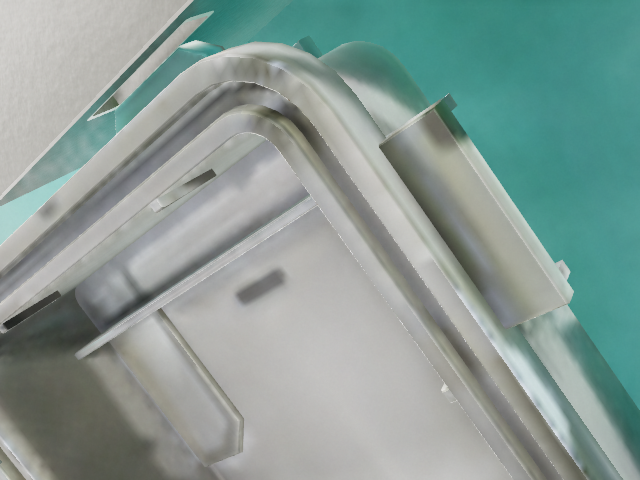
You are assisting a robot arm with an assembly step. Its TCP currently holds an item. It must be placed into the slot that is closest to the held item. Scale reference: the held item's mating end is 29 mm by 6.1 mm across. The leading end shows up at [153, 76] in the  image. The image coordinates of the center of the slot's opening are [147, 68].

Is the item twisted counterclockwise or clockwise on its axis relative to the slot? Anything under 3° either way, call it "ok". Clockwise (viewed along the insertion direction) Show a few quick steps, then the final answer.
Across its leading end, its midline runs from [118, 110] to [192, 38]
Matched to the slot, that would run from [119, 110] to [192, 38]
So it's rolled about 0°
Answer: ok
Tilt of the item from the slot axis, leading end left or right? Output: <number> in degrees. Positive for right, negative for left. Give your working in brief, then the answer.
Leading end at [153, 76]
50 mm back along its center line: [313, 296]
If it were straight, that would be at [312, 297]
The difference has a component of 1.4 px right
At about 5.32 px/mm, that's 1.4 / 5.32 = 0.3 mm
Its tail end leans asin(0.3 / 50) = 0° that way
Answer: 0
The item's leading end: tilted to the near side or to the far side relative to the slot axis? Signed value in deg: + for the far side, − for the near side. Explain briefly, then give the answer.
Leading end at [153, 76]
50 mm back along its center line: [313, 296]
If it were straight, that would be at [312, 297]
The difference has a component of 0.2 px to the far side
At about 0.82 px/mm, that's 0.2 / 0.82 = 0.2 mm
Its tail end leans asin(0.2 / 50) = 0° that way
Answer: 0
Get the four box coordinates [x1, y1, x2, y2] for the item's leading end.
[108, 34, 202, 114]
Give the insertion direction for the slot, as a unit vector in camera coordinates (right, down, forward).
[-0.58, -0.81, -0.10]
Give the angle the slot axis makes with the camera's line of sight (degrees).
78
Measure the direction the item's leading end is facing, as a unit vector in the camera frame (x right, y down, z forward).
[-0.58, -0.81, -0.10]
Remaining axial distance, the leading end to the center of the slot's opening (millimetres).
2.1 mm
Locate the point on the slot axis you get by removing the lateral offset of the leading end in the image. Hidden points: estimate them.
[154, 78]
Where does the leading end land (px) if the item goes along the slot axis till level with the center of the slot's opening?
[146, 66]
